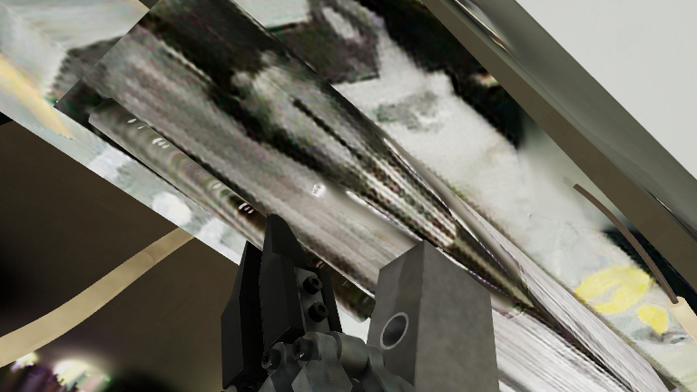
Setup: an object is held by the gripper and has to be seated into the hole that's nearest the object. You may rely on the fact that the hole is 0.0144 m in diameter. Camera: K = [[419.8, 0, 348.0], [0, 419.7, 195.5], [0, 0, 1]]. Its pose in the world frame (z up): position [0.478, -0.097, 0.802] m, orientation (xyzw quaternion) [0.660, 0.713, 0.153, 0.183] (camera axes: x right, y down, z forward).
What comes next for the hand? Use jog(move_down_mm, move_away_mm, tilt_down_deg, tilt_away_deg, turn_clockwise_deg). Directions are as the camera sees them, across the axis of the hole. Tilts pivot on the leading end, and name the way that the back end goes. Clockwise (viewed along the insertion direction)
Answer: jog(-0.2, -3.1, 1, -3, 0)

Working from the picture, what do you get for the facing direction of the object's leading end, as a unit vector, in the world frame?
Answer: [0.60, 0.80, 0.06]

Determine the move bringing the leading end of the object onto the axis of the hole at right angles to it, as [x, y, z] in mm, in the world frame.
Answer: [-1.5, 1.2, 2.5]

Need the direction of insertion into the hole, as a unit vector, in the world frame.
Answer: [0.61, 0.79, 0.00]

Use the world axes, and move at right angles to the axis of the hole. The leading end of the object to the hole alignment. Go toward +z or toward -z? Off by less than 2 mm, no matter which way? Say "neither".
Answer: +z

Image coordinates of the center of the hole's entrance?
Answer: (394, 330)

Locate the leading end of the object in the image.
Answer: (366, 310)

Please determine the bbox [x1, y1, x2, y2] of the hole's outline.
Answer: [382, 315, 406, 346]

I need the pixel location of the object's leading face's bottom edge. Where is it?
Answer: (358, 322)

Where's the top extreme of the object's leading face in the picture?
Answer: (374, 299)

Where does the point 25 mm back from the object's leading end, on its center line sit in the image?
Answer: (320, 276)

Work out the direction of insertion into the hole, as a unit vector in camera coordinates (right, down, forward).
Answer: [0.75, 0.60, 0.26]

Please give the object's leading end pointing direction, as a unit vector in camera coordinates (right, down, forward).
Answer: [0.76, 0.62, 0.20]

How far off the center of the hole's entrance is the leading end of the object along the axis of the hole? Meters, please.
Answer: 0.0143 m

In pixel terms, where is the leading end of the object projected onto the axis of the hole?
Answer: (369, 312)

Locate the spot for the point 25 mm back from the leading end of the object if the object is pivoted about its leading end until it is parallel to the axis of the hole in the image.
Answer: (320, 278)

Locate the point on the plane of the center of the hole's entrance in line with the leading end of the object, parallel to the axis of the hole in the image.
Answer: (390, 328)
